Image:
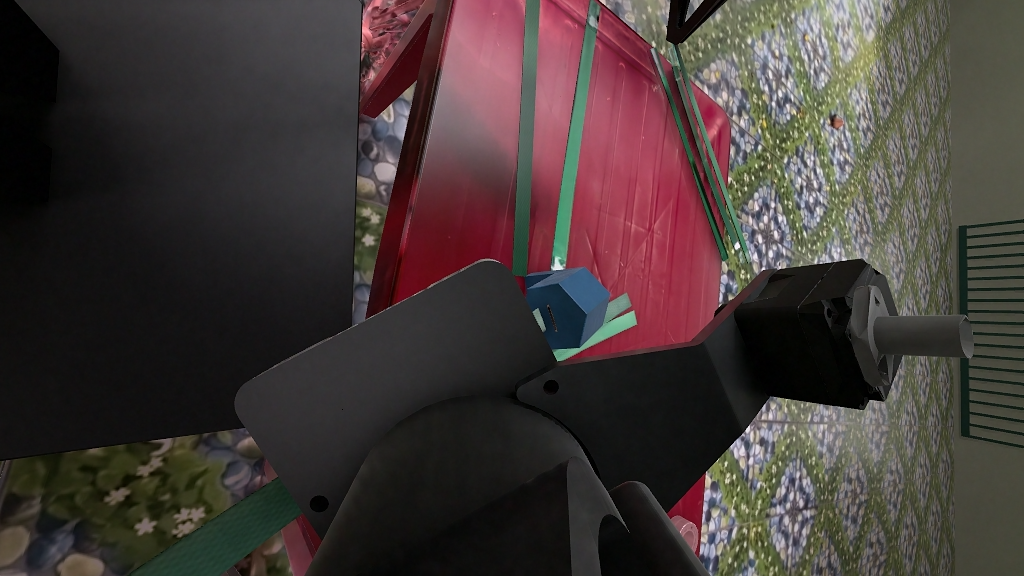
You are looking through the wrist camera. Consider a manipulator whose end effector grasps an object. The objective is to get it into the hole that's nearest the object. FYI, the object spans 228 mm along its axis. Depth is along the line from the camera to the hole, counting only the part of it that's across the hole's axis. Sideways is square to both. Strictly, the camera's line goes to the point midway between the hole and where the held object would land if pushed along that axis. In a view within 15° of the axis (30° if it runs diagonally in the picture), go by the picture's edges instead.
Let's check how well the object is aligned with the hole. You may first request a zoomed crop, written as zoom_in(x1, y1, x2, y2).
zoom_in(500, 270, 600, 370)
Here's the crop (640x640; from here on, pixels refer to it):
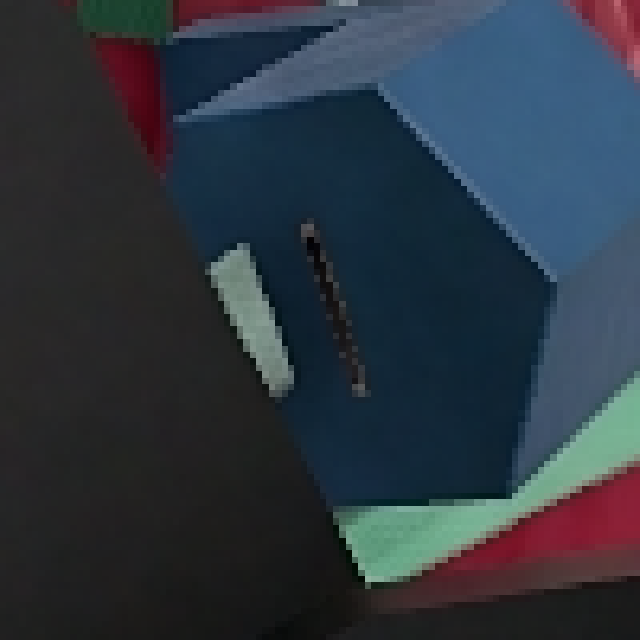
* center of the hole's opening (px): (335, 308)
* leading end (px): (271, 312)
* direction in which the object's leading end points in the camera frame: [0.59, -0.30, 0.75]
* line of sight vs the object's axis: 40 deg
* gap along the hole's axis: 10.6 mm
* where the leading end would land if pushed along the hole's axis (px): (322, 275)
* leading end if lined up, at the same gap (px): (284, 346)

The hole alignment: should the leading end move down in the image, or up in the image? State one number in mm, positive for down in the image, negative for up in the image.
3.7

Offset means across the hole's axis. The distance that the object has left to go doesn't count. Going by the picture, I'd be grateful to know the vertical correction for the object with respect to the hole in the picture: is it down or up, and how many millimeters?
Down, 3.7 mm

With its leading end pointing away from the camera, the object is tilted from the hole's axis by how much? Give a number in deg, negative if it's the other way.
0
